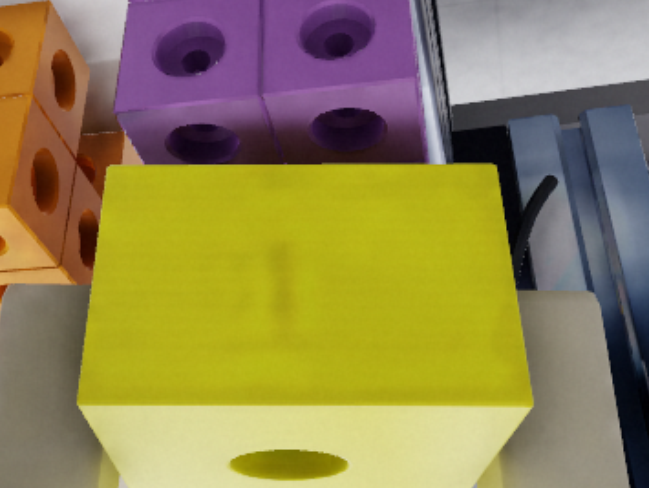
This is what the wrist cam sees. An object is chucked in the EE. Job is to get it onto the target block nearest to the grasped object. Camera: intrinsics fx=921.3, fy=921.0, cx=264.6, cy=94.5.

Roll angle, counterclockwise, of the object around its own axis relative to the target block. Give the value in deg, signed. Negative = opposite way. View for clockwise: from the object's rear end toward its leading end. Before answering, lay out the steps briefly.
Across its leading end, its midline runs from (133, 253) to (464, 254)
Matched to the target block, that would run from (140, 266) to (466, 240)
So it's rolled about 11° clockwise
Answer: -11
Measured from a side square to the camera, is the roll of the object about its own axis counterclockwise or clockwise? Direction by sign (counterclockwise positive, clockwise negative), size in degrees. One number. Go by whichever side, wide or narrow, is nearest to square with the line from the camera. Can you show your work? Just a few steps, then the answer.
Across its leading end, its midline runs from (133, 253) to (464, 254)
Square to the camera, that would run from (134, 254) to (465, 253)
So it's rolled about 1° clockwise
Answer: -1
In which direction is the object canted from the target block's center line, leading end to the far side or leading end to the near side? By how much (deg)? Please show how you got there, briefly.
If it were straight, the object would be seen about 64° from end-on
It's seen about 64° from end-on
Its rear end leans 64 - 64 = 0°
Answer: 0 deg
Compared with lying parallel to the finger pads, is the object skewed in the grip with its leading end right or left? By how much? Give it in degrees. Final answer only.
0 deg
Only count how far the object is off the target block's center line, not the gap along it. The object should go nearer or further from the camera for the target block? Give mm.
Further, 2.3 mm.
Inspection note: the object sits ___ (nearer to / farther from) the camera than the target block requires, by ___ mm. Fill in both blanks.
Nearer to, 2.3 mm
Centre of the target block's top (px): (299, 206)
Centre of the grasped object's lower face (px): (298, 254)
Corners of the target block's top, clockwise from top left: (108, 112), (418, 77), (443, 277), (217, 294)
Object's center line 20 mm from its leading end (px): (300, 389)
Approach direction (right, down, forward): [0.01, -0.81, 0.59]
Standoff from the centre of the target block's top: 9.3 mm
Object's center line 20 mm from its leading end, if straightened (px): (299, 388)
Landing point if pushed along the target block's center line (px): (298, 199)
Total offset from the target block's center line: 2.4 mm
